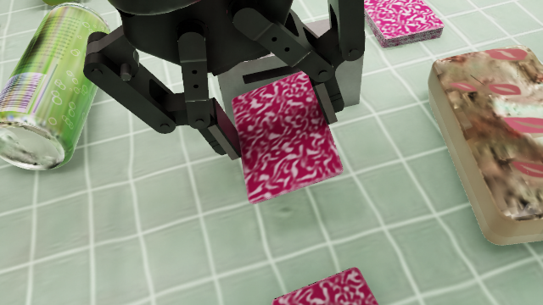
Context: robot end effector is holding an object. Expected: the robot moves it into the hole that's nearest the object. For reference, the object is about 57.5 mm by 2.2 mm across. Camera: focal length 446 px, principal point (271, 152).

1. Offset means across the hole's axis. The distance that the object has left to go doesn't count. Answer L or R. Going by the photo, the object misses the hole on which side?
L
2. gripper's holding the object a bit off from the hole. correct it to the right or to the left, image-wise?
to the right
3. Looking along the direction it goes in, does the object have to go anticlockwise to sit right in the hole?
No
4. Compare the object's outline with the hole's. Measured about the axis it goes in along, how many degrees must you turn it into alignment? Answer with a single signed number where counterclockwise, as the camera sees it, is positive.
-15.5 degrees
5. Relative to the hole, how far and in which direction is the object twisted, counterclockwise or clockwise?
It's twisted 15.5° counterclockwise.
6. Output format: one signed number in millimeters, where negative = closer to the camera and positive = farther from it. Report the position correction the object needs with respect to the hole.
5.6
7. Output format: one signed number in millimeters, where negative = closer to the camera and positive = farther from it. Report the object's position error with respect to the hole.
-5.6
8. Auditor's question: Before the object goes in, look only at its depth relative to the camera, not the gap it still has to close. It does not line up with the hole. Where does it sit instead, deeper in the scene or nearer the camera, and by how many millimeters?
Nearer the camera, 5.6 mm
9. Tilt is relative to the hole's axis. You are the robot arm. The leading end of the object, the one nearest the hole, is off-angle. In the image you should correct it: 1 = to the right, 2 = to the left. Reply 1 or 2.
2
